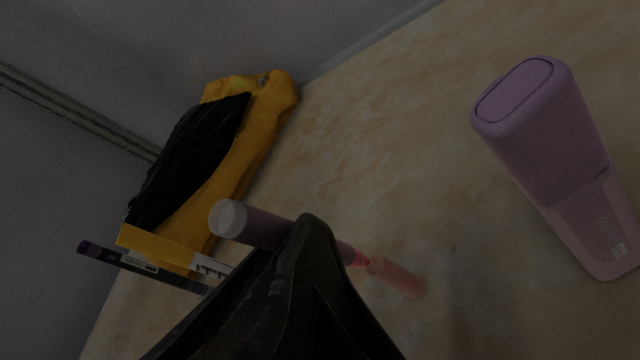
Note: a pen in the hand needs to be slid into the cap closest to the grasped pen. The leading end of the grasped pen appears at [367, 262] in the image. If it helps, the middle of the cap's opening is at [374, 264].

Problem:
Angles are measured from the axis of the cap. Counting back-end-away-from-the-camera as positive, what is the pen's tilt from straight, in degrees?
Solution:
-18.3 degrees
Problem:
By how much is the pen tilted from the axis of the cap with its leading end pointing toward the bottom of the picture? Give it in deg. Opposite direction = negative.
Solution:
-4.5
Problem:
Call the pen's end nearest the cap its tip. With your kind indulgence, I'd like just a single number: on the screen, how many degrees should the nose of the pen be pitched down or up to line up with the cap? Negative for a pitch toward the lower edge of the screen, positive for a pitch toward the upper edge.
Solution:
-4.5°
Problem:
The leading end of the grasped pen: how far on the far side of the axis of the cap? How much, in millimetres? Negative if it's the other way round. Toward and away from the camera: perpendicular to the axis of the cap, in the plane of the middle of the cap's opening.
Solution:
1.9
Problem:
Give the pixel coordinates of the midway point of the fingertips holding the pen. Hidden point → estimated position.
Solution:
[282, 224]
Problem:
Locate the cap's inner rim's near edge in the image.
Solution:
[381, 268]
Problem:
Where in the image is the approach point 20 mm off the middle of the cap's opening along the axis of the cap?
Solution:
[350, 251]
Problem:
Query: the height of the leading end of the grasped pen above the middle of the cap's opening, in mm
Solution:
3.7 mm
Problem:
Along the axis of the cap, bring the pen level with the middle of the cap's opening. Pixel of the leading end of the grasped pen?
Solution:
[371, 264]
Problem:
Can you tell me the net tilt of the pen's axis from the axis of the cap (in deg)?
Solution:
18.9°
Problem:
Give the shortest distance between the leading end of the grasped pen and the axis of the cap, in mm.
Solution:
2.0 mm
